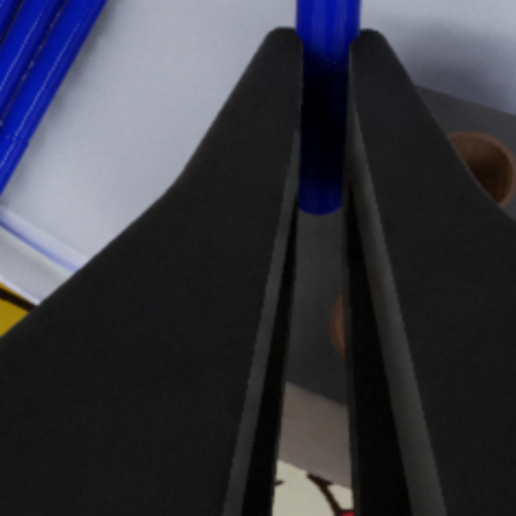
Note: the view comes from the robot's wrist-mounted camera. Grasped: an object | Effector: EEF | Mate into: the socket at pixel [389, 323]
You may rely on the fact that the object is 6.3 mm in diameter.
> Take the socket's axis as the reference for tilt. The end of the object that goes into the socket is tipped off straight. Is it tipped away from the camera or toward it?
toward
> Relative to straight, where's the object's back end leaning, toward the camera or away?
It's leaning away from the camera.
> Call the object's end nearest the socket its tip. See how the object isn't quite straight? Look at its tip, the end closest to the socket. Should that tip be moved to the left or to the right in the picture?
Right
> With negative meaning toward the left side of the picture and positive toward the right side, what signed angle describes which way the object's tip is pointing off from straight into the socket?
-8°
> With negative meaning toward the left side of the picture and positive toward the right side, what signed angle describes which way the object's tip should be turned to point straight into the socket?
+8°
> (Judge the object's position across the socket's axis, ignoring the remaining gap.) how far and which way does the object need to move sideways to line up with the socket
6 mm right
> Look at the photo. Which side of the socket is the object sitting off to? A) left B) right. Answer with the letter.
A
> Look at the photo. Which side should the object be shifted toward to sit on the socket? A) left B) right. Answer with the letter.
B
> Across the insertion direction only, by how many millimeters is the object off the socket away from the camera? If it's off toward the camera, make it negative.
+8 mm
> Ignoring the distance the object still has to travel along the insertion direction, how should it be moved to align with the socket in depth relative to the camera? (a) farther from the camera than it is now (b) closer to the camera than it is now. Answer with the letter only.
b
